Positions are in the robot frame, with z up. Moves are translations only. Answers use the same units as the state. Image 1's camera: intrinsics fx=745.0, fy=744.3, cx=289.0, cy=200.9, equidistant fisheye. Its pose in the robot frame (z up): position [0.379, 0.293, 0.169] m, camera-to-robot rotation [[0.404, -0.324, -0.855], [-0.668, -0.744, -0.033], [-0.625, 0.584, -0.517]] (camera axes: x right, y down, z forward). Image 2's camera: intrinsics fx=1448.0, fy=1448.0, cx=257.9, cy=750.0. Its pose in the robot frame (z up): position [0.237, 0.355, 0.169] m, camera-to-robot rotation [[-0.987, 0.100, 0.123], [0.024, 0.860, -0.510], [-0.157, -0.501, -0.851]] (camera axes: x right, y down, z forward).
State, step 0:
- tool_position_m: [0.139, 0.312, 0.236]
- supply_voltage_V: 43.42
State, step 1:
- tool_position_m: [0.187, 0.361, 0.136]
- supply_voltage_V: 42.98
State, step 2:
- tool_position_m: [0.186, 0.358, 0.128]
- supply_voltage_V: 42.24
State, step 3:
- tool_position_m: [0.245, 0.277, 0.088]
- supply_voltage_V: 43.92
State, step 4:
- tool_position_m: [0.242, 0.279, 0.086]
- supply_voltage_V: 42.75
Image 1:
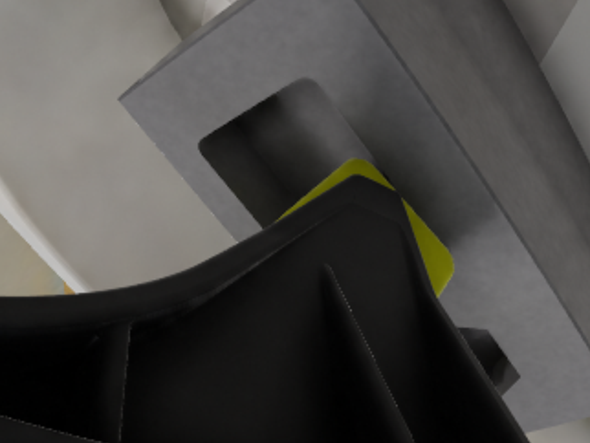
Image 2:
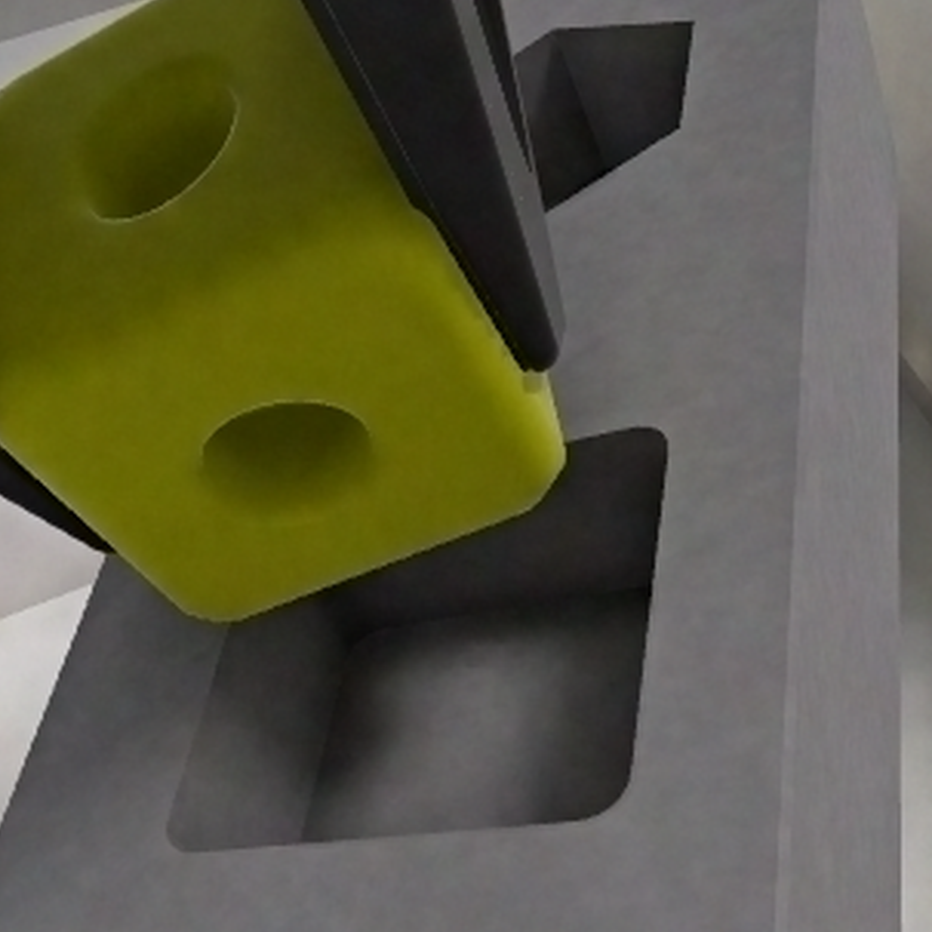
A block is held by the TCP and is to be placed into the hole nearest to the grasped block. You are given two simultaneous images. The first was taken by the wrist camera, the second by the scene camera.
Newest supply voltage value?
42.75 V
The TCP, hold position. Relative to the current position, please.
[0.000, 0.000, 0.000]
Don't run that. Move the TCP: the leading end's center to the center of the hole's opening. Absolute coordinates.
[0.239, 0.301, 0.085]
